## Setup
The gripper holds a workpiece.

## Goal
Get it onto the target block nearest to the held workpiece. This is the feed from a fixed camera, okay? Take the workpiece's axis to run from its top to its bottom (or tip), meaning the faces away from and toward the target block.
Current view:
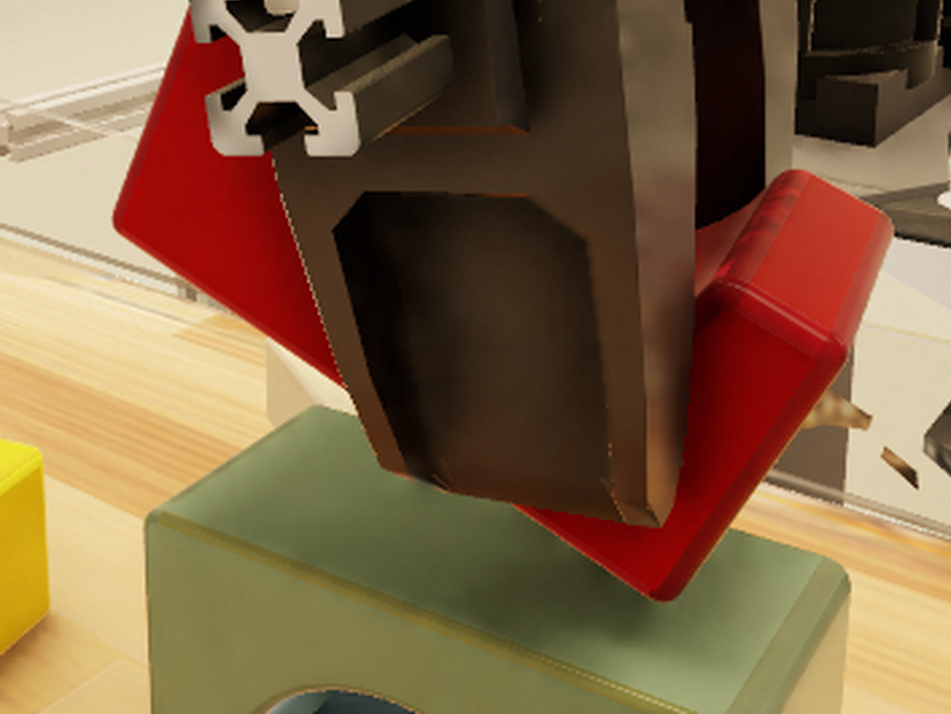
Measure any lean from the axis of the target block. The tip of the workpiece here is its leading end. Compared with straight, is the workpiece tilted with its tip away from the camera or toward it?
It's tilted with its tip away from the camera.
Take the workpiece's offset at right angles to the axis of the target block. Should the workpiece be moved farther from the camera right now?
No
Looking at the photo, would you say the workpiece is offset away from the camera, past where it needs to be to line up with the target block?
Yes
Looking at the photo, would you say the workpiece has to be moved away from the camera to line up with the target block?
No
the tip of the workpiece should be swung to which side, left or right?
right
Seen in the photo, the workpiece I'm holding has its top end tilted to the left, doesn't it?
No
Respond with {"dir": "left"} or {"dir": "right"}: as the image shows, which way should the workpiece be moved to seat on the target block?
{"dir": "right"}
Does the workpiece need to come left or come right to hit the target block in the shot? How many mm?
Right, 5 mm
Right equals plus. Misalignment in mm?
-5 mm
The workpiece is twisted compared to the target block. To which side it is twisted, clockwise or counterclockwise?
Counterclockwise
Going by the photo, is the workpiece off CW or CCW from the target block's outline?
It's off 7° CCW.
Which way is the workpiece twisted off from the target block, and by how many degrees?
Counterclockwise, 7°
